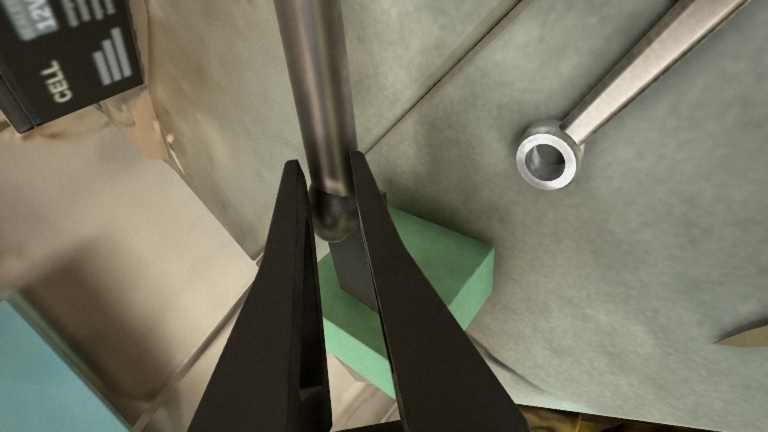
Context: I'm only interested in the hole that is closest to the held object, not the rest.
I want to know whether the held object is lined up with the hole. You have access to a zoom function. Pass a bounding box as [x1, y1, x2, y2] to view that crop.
[170, 102, 500, 432]
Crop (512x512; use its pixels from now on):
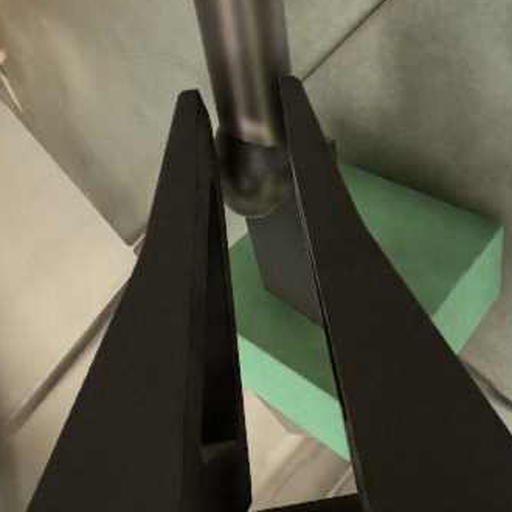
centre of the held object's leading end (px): [306, 314]
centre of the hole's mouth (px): [308, 310]
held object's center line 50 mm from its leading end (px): [280, 166]
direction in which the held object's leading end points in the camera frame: [0.09, 0.78, 0.62]
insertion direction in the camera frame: [0.14, 0.76, 0.63]
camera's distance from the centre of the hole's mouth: 17.7 cm
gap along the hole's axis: 6 mm
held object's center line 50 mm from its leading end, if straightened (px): [268, 170]
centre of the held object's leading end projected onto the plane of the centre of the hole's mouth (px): [310, 327]

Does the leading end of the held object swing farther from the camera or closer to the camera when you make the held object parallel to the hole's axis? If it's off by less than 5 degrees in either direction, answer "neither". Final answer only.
neither

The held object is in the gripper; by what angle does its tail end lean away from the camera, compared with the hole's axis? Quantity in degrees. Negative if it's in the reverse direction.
1

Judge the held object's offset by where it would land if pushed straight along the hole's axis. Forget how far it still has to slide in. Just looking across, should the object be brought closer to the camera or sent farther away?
farther away

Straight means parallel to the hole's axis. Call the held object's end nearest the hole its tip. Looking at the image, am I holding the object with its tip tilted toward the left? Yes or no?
Yes

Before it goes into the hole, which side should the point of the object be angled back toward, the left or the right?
It should be angled back toward the right.
